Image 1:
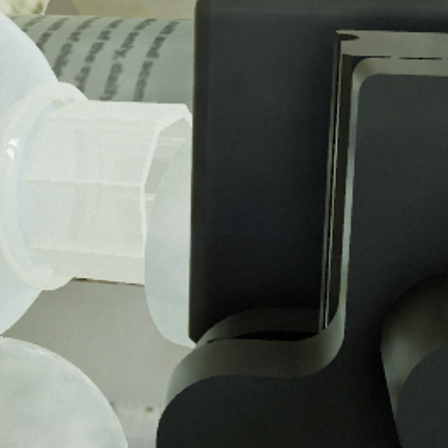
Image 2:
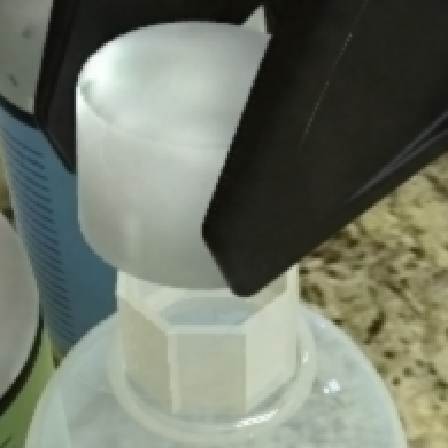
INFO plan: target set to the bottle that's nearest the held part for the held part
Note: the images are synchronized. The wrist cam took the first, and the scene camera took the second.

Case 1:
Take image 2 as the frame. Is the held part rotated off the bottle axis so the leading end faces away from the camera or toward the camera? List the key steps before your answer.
If it were straight, the held part would be seen about 46° from end-on
It's seen about 54° from end-on
Its back end leans 54 - 46 = 8° away from the camera, so its leading end points toward the camera
So: toward
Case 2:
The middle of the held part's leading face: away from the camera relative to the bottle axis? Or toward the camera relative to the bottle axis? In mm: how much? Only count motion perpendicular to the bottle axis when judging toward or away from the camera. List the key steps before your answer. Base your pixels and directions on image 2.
Image 2: leading end at (198, 215), bottle at (208, 266)
Image 1: leading end at (204, 231), bottle at (176, 194)
Let g be the gap along the axis, d the offset away from image 2's camera, and s the offset to the right in image 2
s ≈ -1.0 mm
In image 2 it looks 6.2 mm out along the axis: 0.69 g + 0.73 d = 6.2
In image 1 it looks 3.8 mm out along the axis: 0.92 g - 0.14 d - 0.36 s = 3.8
Solving: g = 4.4 mm, d = 4.3 mm
So: away, 4.3 mm
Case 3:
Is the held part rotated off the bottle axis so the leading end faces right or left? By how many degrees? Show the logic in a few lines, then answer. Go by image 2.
Leading end at (198, 215)
10 mm back along its center line: (201, 145)
If it were straight, that would be at (195, 153)
The difference has a component of 5.9 px right
At about 8.68 px/mm, that's 5.9 / 8.68 = 0.7 mm
Its back end leans asin(0.7 / 10) = 4° that way, so its leading end points left
So: left, 4°
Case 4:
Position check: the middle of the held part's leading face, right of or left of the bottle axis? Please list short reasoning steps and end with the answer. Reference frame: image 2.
Leading end at (198, 215), bottle at (208, 266)
Gap along the axis ≈ 4.4 mm
Pushed straight on, it lands at (199, 241)
Its miss has a component of 7.9 px left
Scale that way ≈ 8.11 px/mm
Offset = 7.9 / 8.11 = 1.0 mm
So: left
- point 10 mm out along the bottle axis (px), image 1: (250, 199)
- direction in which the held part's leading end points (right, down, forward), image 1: [-0.87, -0.14, 0.47]
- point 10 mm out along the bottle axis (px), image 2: (206, 206)
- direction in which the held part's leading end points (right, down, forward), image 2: [-0.05, 0.77, 0.64]
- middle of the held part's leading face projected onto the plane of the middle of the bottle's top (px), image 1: (172, 228)
